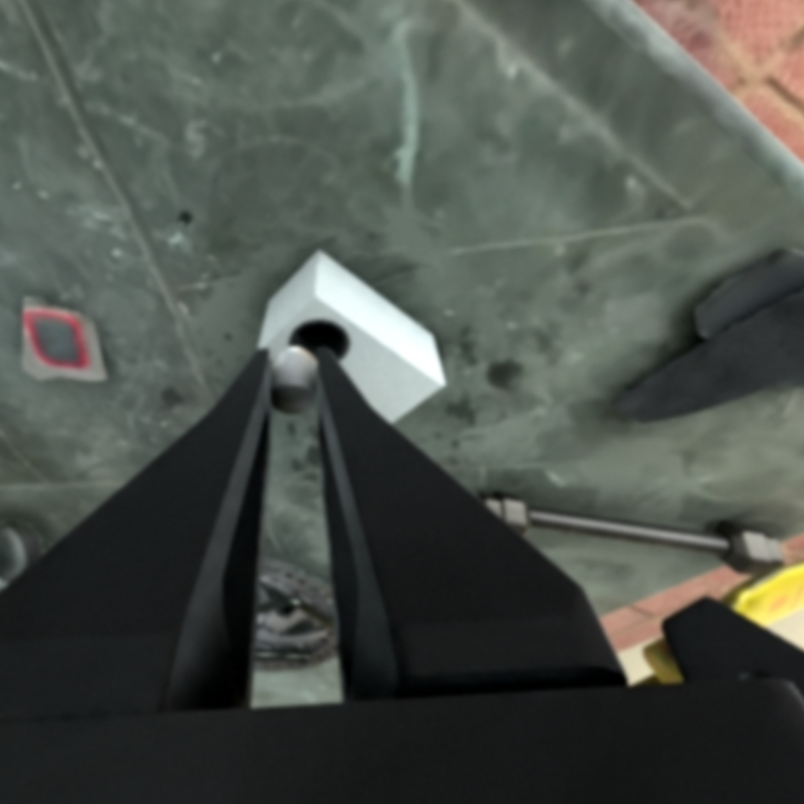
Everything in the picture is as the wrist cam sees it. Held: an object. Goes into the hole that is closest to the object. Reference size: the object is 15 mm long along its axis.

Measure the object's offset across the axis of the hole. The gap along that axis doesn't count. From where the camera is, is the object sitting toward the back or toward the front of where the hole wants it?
front
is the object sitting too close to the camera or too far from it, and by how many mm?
too close to the camera, 8 mm
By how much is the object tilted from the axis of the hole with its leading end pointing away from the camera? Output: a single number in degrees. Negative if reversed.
-1
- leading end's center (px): [295, 357]
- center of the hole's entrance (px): [319, 343]
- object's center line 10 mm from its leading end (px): [292, 384]
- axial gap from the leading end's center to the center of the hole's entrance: 16 mm
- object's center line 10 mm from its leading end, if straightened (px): [291, 384]
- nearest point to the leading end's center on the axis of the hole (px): [316, 381]
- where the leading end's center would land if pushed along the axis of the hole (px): [300, 320]
